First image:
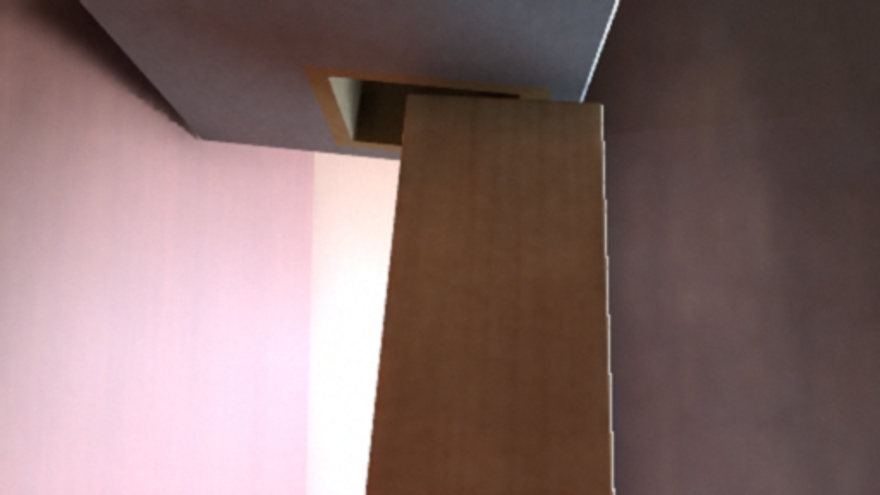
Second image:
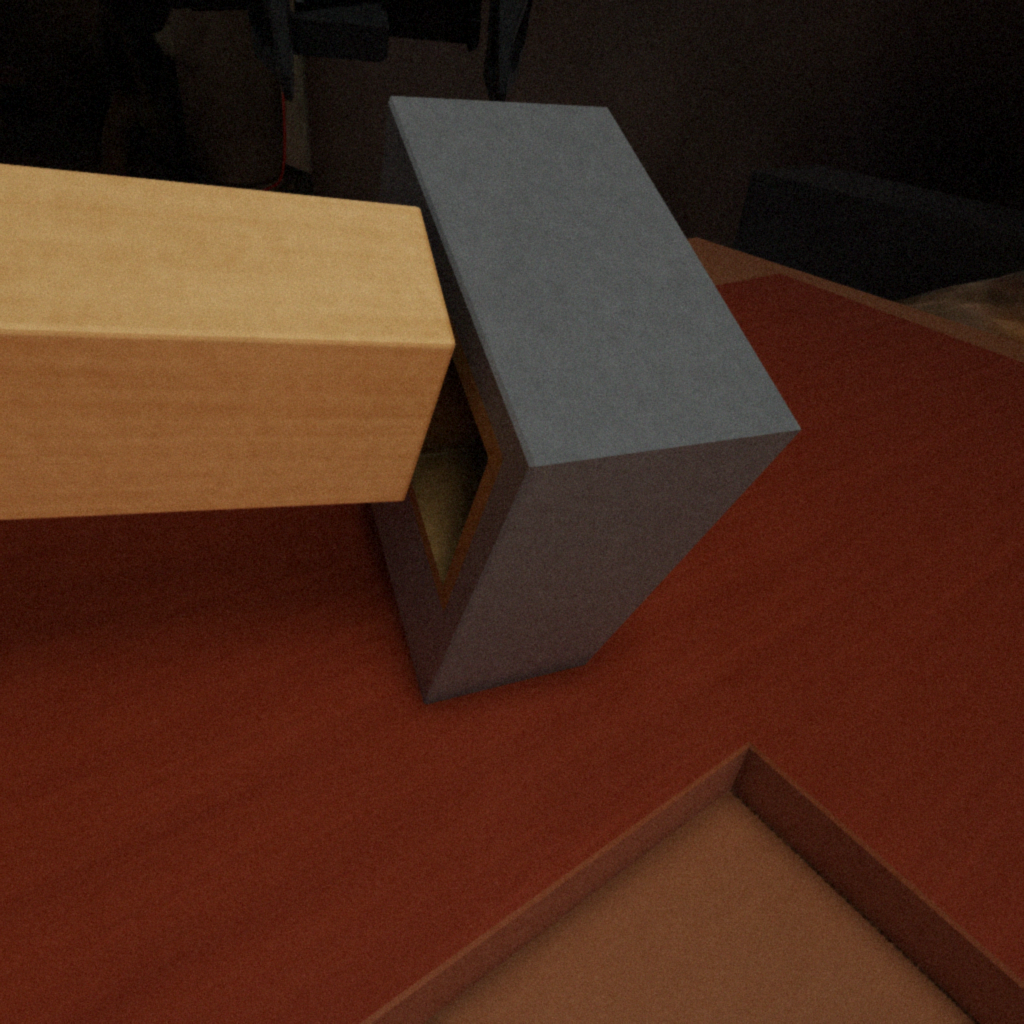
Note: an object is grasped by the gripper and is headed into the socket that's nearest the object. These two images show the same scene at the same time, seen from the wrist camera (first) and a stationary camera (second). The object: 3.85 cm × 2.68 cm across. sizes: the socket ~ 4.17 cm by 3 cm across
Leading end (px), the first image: (499, 133)
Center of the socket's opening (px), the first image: (429, 120)
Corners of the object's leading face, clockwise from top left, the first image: (407, 92), (603, 101), (577, 167), (414, 159)
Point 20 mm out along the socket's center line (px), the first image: (417, 201)
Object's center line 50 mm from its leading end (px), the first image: (490, 363)
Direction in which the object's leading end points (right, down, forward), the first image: [0.07, -0.93, 0.36]
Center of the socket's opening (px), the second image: (438, 457)
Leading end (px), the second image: (412, 365)
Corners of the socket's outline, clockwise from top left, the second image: (433, 305), (488, 458), (442, 586), (404, 456)
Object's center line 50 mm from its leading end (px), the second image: (41, 357)
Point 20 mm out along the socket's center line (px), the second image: (321, 472)
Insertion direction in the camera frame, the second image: [0.92, -0.15, 0.36]
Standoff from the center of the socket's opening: 5 mm
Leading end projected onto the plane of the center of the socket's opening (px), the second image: (442, 363)
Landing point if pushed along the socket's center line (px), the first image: (501, 112)

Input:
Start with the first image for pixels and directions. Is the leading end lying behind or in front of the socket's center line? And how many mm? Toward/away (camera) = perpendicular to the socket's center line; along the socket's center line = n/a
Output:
In front, 8 mm

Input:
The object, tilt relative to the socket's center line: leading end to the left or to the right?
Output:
Left

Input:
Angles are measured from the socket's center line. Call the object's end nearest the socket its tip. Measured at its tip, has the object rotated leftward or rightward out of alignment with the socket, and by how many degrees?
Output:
Leftward, 3.2°

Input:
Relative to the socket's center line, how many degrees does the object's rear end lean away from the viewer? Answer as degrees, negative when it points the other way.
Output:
-4.7

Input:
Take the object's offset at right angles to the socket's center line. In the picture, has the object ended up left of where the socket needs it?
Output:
No

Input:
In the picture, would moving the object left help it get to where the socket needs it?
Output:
Yes

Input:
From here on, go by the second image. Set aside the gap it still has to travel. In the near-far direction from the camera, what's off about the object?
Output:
It's too near the camera.

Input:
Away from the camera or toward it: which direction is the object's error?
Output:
Toward the camera.
